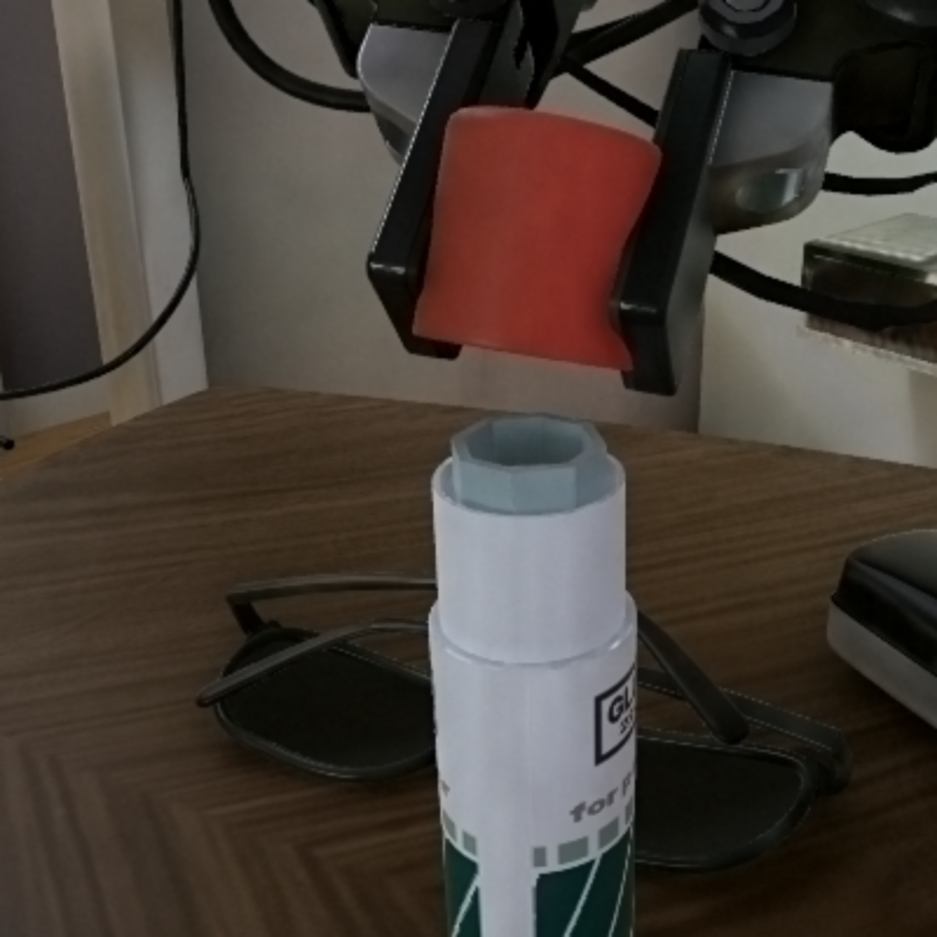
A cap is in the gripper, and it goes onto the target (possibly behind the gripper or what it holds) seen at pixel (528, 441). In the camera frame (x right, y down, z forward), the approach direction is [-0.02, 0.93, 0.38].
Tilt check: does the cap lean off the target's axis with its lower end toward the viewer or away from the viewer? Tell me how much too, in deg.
18 degrees toward

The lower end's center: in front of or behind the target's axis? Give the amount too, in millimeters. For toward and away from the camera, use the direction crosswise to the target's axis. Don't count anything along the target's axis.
2.4 mm behind

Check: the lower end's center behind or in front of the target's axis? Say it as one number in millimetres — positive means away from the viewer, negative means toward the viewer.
2.4

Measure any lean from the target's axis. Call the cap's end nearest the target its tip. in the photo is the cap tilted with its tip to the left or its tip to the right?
left

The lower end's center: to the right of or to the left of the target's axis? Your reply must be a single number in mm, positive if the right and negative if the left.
-0.2
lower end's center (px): [523, 352]
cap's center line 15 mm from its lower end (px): [543, 228]

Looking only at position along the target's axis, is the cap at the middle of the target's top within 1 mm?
no
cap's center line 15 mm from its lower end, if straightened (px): [519, 229]
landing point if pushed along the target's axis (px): [526, 433]
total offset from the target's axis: 2.4 mm
